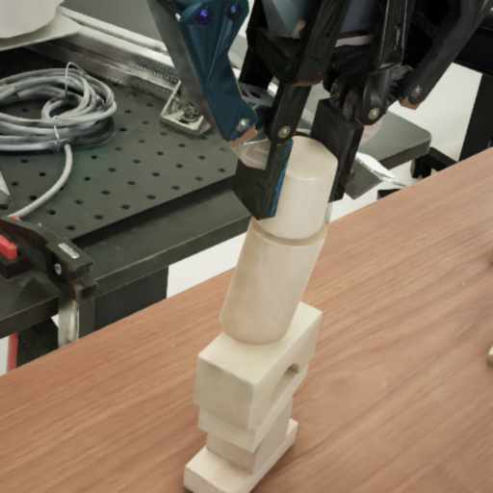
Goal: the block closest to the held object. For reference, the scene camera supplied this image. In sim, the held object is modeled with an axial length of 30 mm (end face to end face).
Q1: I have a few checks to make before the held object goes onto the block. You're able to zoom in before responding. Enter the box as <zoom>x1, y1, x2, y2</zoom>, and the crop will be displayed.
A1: <zoom>230, 140, 380, 290</zoom>
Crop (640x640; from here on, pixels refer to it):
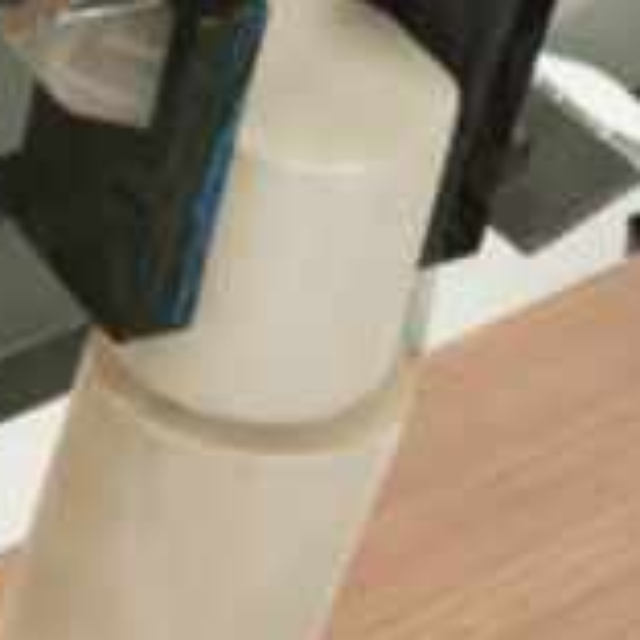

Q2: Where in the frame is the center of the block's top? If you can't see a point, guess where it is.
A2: (252,361)

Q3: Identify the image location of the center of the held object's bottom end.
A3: (243,328)

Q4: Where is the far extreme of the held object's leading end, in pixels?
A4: (258,240)

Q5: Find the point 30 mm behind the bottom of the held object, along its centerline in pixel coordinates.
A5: (304,68)

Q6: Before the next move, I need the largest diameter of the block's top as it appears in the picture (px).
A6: 330 px

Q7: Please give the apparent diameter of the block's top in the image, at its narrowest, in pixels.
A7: 176 px

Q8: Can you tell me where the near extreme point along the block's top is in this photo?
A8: (237,452)

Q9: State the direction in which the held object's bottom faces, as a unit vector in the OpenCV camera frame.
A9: [-0.15, 0.76, 0.64]

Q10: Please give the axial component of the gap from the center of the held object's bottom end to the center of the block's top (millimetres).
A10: 3 mm

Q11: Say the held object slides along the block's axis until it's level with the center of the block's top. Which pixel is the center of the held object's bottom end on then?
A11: (239,351)

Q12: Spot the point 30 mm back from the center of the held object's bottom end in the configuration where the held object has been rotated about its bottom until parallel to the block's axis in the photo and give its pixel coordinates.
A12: (289,49)

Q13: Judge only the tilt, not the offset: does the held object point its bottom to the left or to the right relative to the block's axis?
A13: Left

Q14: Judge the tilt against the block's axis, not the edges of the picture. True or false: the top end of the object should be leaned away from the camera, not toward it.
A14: True

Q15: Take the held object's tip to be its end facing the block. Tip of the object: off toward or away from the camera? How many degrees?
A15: Away, 5.2°

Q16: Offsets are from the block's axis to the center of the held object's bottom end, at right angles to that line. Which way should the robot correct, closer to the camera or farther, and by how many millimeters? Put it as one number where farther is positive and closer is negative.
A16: -1 mm
